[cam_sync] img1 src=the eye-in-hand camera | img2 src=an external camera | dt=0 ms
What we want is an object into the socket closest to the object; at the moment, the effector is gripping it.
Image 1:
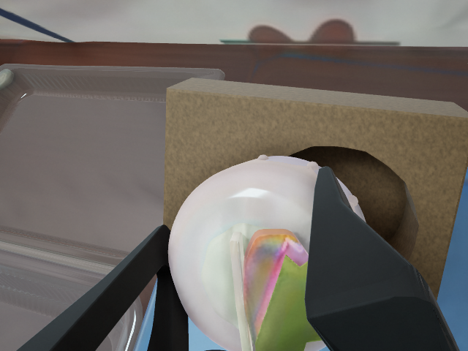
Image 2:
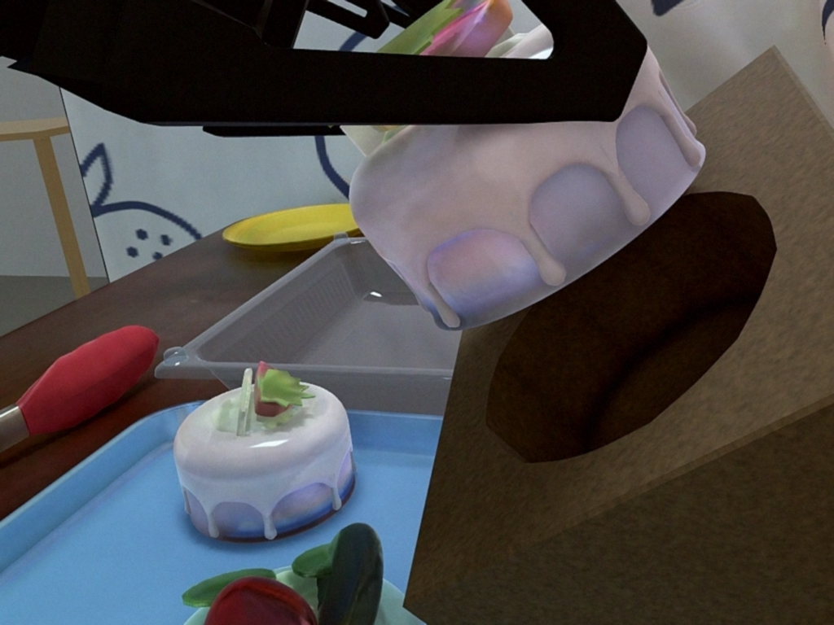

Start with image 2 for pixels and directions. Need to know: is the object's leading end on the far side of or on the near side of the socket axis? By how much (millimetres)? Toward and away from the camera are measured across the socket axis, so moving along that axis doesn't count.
far side, 17.7 mm
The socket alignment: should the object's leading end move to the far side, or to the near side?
near side
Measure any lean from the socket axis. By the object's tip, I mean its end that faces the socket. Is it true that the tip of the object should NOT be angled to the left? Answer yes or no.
yes
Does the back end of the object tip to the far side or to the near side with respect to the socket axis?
far side
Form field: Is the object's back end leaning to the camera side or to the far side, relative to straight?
The back end leans 6° to the far side.
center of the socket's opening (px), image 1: (328, 227)
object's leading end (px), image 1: (280, 240)
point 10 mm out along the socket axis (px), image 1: (328, 238)
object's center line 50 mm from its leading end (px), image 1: (240, 289)
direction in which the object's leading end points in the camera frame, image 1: [0.32, -0.16, 0.93]
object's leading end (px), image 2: (560, 233)
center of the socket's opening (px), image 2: (612, 318)
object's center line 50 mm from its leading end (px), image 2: (424, 33)
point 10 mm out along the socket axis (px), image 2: (580, 286)
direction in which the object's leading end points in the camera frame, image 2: [0.58, 0.78, 0.23]
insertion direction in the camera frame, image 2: [0.71, 0.64, 0.30]
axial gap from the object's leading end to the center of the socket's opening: 14.0 mm
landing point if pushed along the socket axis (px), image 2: (601, 276)
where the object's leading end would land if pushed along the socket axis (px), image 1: (284, 226)
